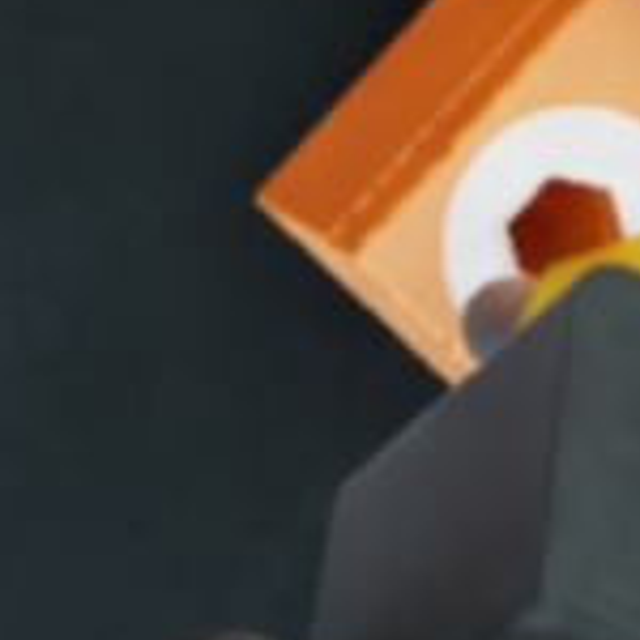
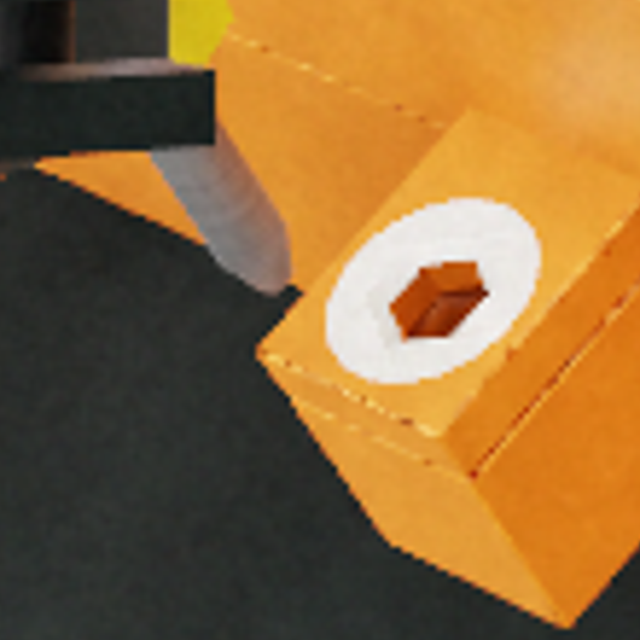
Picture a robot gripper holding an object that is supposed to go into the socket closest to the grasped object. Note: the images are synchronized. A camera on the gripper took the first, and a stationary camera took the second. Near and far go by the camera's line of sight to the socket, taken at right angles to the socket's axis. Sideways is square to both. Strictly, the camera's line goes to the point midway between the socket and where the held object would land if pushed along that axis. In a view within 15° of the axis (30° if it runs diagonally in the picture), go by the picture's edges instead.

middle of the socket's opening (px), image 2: (431, 291)
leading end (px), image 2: (277, 282)
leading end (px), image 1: (482, 312)
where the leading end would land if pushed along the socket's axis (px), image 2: (324, 350)
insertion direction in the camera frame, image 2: [0.36, 0.64, 0.68]

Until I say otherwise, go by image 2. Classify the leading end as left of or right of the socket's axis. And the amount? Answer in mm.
left, 7.8 mm
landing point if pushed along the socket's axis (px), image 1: (441, 289)
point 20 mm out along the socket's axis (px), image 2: (300, 94)
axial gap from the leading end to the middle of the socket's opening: 7.1 mm
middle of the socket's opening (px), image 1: (572, 241)
